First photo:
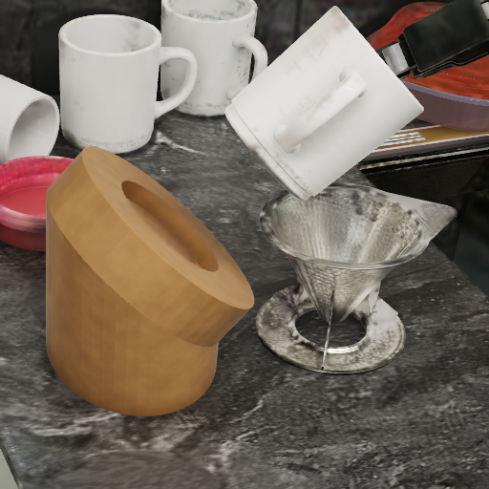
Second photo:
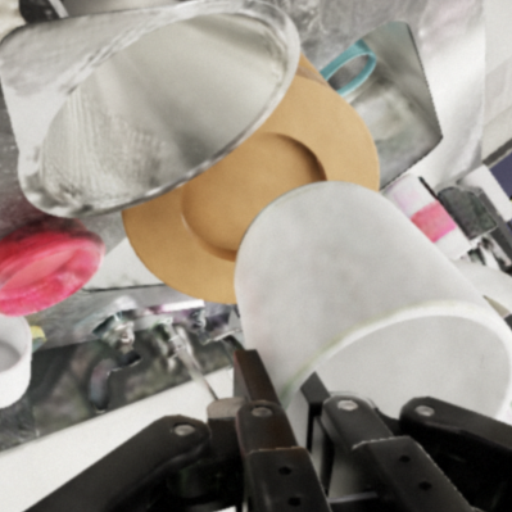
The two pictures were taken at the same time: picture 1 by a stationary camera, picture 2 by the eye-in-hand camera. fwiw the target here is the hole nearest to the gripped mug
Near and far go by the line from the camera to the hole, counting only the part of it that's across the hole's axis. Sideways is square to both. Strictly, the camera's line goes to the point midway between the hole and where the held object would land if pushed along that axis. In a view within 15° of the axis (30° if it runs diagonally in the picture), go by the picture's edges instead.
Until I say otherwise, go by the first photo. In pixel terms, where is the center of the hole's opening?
(170, 225)

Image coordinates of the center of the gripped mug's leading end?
(263, 156)

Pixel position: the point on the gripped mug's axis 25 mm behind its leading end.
(295, 128)

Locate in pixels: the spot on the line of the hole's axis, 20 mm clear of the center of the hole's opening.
(192, 202)

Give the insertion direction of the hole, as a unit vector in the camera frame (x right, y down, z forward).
[-0.68, 0.71, 0.21]

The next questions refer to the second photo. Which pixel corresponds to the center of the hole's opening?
(256, 201)

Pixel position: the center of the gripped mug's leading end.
(321, 260)

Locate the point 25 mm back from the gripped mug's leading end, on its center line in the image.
(338, 294)

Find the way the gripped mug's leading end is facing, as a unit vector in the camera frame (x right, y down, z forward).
[-0.04, -0.57, 0.82]

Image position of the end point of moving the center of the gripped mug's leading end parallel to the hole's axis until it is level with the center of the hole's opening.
(276, 178)

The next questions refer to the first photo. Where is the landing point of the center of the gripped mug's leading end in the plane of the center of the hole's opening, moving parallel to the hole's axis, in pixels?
(182, 242)

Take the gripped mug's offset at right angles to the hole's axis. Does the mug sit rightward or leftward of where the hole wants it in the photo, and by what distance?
Rightward, 12 mm

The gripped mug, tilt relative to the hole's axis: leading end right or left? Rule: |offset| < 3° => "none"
left

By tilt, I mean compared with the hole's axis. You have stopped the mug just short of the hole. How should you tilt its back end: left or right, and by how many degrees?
Left, 6°

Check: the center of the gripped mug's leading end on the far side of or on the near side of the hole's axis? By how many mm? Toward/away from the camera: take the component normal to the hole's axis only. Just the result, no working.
12 mm to the near side

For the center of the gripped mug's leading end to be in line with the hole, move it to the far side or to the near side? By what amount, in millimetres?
12 mm to the far side

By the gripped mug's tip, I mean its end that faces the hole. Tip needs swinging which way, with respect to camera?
Away from the camera.

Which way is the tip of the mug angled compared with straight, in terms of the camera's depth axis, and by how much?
Toward the camera, 2°

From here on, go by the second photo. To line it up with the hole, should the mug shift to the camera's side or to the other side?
the other side

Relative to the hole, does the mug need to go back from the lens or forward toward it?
Back from the lens, 7 mm.
